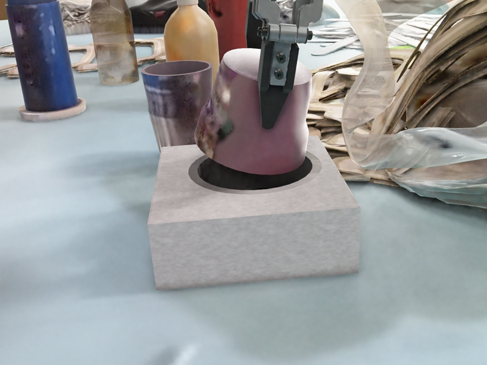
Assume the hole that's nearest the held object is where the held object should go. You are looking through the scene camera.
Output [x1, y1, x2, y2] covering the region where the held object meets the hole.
[130, 10, 350, 230]
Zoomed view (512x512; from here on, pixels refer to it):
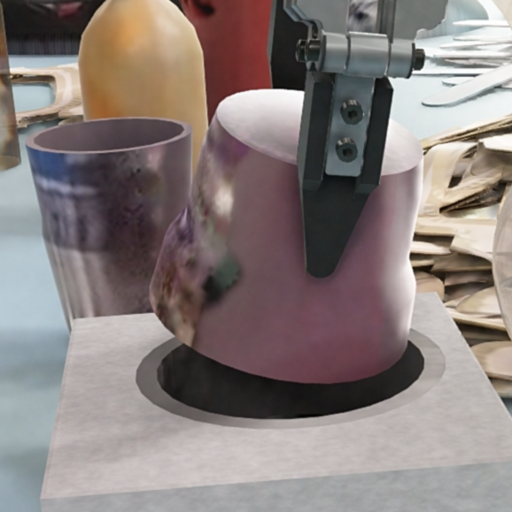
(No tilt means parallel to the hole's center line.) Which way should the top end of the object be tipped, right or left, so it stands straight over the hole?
It should be tipped left.
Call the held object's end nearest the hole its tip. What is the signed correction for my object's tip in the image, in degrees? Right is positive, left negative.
14°
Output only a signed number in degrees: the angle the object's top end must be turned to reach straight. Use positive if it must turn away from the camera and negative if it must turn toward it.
9
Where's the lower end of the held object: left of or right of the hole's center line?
Left
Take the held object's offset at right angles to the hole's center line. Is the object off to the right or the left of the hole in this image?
The left
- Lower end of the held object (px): (279,310)
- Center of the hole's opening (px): (290,364)
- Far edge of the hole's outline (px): (287,318)
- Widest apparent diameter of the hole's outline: 268 px
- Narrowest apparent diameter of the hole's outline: 100 px
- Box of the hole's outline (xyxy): [156, 318, 424, 419]
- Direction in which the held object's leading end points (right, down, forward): [-0.19, 0.83, 0.53]
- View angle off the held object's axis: 62°
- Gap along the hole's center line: 17 mm
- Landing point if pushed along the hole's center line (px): (282,361)
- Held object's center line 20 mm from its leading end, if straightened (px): (276,249)
